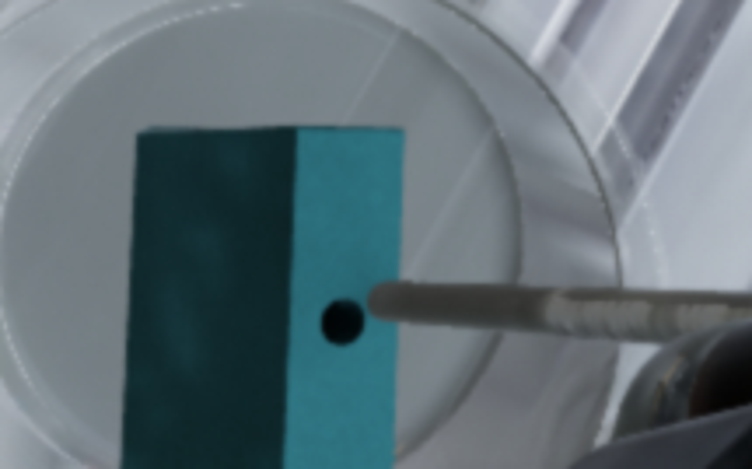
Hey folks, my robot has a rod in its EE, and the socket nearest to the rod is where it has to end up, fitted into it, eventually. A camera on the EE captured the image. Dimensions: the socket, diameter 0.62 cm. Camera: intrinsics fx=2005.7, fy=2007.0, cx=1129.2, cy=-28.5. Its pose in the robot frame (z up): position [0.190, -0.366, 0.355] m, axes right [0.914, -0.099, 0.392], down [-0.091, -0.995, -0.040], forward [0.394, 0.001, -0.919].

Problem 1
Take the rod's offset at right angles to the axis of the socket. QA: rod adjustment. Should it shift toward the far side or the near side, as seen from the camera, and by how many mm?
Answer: Near side, 4.5 mm
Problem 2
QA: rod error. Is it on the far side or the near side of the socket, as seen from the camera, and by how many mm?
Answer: Far side, 4.5 mm
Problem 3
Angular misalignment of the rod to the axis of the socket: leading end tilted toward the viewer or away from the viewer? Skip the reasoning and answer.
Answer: Away
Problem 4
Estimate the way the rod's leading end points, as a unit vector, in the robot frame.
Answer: [-0.24, -0.05, -0.97]
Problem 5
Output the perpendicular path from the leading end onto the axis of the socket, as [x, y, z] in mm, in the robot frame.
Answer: [-4.6, -1.9, 2.2]
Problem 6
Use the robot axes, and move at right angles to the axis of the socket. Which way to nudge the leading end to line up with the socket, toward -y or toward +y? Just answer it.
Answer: -y
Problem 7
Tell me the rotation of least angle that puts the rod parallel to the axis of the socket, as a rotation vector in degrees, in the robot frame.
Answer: [3, 12, -1]
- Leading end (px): (382, 300)
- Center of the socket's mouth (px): (342, 322)
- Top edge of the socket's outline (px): (346, 298)
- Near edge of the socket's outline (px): (320, 320)
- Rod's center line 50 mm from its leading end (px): (509, 308)
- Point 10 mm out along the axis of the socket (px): (381, 325)
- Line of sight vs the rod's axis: 16°
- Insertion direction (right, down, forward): [-0.75, 0.08, 0.65]
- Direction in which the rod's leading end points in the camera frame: [-0.59, 0.11, 0.80]
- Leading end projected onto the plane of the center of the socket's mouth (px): (377, 300)
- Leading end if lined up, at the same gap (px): (347, 322)
